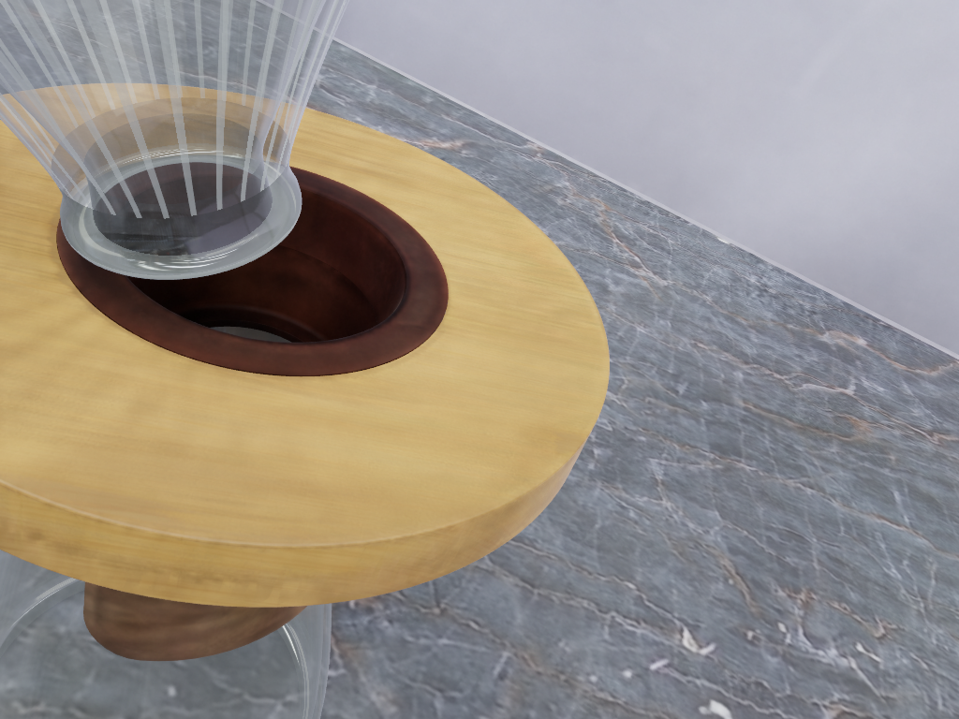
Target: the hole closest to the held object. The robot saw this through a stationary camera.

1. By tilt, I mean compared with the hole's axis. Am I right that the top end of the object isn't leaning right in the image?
Yes
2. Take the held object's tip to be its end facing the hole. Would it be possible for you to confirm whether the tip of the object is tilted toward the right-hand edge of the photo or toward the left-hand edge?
It is tilted toward the right-hand edge.
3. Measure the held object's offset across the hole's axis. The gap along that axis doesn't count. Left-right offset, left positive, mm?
13 mm
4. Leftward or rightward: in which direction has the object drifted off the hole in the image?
Leftward
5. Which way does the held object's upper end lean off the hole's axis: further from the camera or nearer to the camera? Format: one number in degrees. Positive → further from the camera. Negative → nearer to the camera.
-5
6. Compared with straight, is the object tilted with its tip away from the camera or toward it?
It's tilted with its tip away from the camera.
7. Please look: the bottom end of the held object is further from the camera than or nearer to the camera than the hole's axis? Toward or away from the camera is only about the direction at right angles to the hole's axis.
Nearer
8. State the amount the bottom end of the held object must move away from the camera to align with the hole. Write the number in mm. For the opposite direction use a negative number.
7
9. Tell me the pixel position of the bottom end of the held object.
[186, 211]
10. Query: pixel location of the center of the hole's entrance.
[267, 249]
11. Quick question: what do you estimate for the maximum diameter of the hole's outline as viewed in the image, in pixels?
297
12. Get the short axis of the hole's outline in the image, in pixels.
155
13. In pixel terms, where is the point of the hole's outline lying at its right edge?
[406, 274]
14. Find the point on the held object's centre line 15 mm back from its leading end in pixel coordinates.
[167, 119]
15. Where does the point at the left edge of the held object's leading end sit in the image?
[66, 213]
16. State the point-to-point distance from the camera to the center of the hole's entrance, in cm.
14.7 cm
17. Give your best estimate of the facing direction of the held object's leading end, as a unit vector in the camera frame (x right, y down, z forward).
[-0.07, 0.72, 0.69]
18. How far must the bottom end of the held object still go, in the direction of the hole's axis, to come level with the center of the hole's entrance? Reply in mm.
8 mm
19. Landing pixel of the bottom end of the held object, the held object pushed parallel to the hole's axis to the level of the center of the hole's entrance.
[180, 259]
